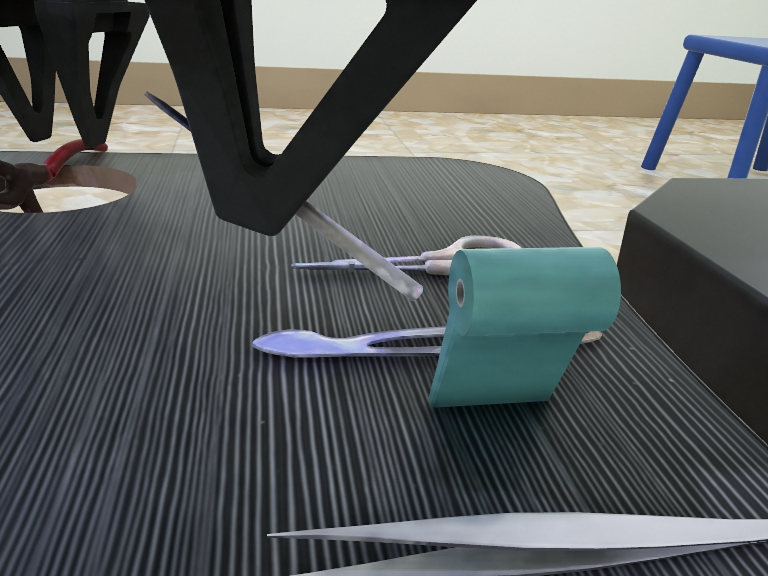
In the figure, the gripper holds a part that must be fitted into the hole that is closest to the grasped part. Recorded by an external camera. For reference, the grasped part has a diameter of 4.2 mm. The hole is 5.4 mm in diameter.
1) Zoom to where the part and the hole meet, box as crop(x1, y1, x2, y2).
crop(330, 180, 530, 380)
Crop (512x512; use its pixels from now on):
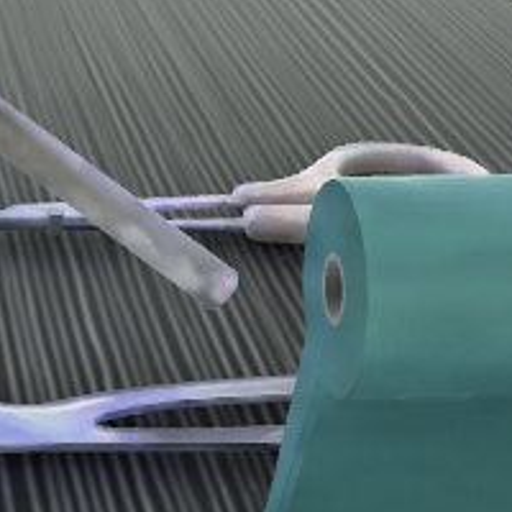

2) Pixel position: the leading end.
[227, 293]

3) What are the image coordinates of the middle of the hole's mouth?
[333, 288]

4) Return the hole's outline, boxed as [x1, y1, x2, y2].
[324, 259, 342, 318]

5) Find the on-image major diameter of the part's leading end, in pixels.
46 px

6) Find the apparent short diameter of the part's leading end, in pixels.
12 px

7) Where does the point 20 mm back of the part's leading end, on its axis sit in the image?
[50, 163]

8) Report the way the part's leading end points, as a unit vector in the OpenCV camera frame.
[0.79, 0.58, 0.21]

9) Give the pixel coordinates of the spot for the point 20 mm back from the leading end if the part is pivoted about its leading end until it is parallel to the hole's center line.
[7, 299]

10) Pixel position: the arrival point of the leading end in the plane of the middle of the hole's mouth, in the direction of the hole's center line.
[326, 290]

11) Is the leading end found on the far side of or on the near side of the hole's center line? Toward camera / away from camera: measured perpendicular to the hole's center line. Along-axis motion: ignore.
Far side

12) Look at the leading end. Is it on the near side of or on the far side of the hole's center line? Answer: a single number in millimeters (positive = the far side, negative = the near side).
2.2

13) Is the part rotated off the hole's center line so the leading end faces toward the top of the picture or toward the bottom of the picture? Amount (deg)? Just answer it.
Down, 36°

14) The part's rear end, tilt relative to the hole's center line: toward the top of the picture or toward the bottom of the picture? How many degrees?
Up, 36°
